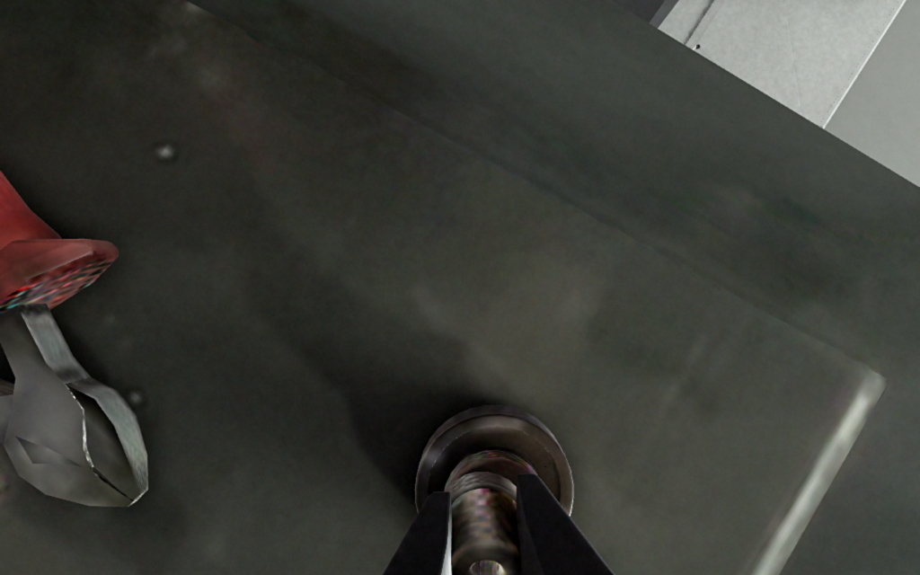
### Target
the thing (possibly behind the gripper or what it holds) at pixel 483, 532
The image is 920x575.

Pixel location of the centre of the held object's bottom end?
[483, 512]
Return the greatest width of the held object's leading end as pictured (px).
71 px
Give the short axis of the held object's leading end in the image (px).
53 px
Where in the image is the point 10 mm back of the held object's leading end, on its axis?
[486, 561]
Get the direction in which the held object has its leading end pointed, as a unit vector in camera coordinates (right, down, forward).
[-0.01, -0.45, 0.89]
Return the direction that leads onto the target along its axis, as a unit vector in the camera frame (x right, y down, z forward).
[0.01, -0.02, 1.00]
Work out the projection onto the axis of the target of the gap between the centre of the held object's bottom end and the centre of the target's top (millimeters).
4.0 mm
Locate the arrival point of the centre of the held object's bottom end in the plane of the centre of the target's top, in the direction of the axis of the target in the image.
[483, 504]
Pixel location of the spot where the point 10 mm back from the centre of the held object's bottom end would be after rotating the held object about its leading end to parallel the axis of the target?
[485, 534]
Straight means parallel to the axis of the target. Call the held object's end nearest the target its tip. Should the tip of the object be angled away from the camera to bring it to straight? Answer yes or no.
yes
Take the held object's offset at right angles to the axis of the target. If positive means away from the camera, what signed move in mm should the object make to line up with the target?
+4.7 mm
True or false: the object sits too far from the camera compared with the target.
False
